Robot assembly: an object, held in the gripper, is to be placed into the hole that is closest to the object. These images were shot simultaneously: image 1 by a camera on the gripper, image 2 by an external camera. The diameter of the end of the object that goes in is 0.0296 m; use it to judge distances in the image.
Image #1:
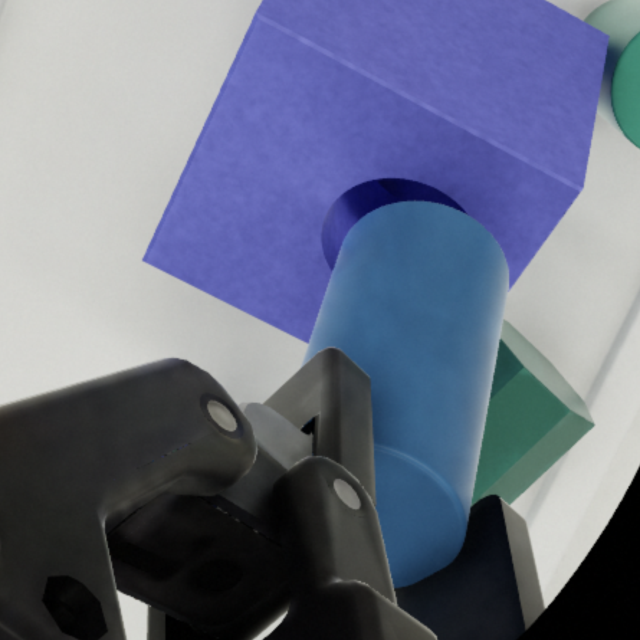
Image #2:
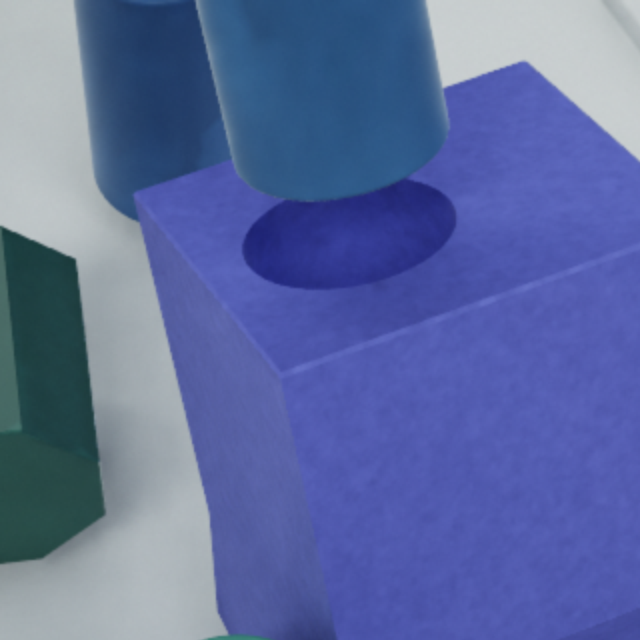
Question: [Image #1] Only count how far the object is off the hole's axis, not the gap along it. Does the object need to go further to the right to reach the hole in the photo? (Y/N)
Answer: N
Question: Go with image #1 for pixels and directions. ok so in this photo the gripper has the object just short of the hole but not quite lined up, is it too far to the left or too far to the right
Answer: too far to the right
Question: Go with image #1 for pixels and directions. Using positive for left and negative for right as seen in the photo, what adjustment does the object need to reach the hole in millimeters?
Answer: +5.1 mm
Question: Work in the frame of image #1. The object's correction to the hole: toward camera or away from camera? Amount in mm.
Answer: Away from camera, 12.0 mm.
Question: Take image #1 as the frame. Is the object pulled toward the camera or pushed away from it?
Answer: pulled
